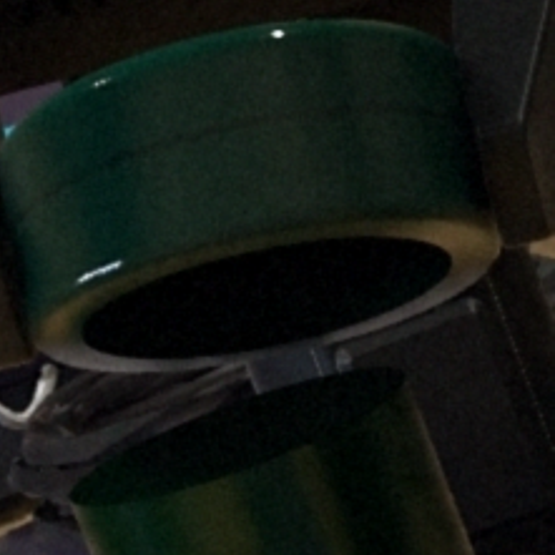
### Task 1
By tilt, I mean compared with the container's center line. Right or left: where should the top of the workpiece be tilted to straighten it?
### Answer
left
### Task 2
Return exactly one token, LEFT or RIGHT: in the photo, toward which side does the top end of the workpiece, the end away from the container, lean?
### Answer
RIGHT
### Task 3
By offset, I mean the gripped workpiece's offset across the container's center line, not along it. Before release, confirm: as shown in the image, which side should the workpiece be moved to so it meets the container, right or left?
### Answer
Left
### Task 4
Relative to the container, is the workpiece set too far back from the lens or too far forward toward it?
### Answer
Too far forward toward the lens, 9.6 mm.
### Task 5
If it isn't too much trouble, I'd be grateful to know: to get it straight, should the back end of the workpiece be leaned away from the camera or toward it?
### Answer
Toward
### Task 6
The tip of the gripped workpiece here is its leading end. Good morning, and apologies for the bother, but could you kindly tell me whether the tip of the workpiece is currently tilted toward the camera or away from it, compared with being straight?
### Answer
Toward
